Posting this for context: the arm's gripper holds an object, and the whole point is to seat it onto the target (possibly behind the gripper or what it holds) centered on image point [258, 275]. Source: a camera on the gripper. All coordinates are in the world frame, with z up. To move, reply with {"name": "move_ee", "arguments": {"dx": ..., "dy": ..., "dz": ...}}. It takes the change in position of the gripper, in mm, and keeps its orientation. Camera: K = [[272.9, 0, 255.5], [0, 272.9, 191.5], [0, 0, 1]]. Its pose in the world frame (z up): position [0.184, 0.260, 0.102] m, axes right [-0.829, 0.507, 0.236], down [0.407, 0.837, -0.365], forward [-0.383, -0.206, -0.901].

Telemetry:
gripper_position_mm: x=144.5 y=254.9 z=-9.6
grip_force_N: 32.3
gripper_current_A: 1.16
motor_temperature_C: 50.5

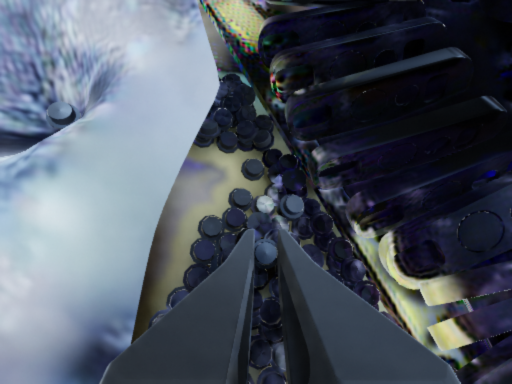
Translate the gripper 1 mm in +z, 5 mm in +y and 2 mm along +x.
{"name": "move_ee", "arguments": {"dx": 2.0, "dy": 5.0, "dz": 1.0}}
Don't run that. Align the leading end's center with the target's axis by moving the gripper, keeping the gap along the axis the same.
{"name": "move_ee", "arguments": {"dx": 6.3, "dy": 6.5, "dz": 0.0}}
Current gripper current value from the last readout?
1.16 A
